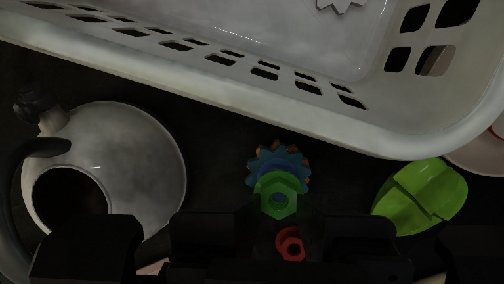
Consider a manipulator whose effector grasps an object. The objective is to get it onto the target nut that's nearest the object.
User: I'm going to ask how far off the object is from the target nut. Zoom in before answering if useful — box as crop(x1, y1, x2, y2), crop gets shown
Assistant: crop(230, 130, 330, 230)
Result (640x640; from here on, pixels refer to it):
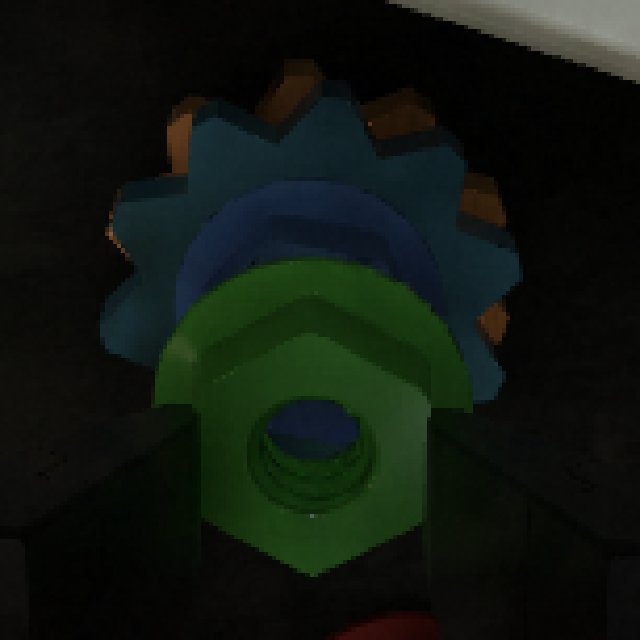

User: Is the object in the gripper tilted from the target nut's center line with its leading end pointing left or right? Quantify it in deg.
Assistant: right, 1°

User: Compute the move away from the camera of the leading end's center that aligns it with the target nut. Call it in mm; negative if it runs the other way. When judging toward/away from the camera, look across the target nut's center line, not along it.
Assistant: 2.9

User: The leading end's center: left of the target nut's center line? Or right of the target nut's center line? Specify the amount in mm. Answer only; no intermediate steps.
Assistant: right, 0.2 mm

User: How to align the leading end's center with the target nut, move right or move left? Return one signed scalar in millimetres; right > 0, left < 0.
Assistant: -0.2
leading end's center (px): (311, 402)
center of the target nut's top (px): (309, 345)
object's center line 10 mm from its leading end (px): (311, 446)
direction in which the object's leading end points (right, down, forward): [0.09, -0.27, 0.96]
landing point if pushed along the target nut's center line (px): (310, 322)
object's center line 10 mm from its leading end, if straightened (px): (312, 444)
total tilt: 1°
